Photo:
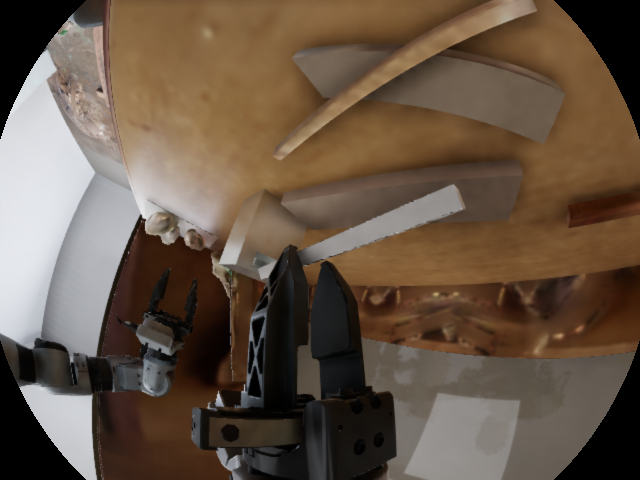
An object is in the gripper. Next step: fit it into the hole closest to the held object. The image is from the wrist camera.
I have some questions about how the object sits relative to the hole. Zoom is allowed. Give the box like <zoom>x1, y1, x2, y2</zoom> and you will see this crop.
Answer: <zoom>230, 210, 370, 350</zoom>
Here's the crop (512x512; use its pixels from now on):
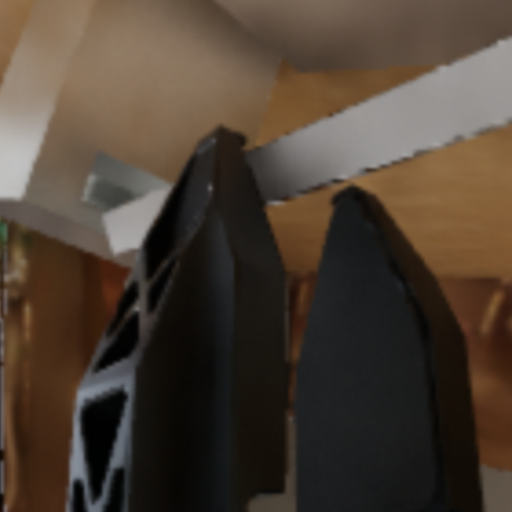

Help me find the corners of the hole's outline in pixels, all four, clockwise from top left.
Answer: (98, 149), (190, 192), (175, 239), (81, 199)

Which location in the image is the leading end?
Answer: (150, 222)

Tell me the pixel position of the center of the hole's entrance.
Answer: (137, 196)

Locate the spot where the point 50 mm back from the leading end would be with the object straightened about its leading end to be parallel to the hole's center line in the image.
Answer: (329, 229)

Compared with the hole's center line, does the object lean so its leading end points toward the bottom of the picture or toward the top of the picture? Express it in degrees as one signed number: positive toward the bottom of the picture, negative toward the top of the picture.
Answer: 11

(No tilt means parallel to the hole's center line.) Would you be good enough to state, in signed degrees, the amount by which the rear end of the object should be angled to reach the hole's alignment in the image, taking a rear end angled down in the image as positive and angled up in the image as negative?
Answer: +11°

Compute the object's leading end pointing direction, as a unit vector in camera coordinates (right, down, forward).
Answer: [-0.63, 0.28, 0.72]

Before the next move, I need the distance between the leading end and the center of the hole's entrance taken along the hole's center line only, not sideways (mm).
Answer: 1.8 mm

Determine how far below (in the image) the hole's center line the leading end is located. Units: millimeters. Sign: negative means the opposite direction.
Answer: 5.1

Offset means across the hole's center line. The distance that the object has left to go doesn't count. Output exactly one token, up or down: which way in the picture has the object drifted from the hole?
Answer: down

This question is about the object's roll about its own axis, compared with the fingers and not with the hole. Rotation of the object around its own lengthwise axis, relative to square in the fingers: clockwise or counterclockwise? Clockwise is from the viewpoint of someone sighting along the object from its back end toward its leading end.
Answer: Counterclockwise

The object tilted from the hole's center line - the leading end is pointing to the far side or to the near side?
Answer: Far side

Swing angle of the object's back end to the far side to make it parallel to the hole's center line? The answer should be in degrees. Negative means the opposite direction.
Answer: 3

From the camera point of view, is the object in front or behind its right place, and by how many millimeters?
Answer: Behind, 2.0 mm

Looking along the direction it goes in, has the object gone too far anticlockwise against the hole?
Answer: Yes

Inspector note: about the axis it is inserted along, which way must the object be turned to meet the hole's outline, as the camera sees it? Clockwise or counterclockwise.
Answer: clockwise

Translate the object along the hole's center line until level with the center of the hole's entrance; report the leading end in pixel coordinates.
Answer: (146, 222)

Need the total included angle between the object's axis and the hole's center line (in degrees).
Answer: 12 degrees
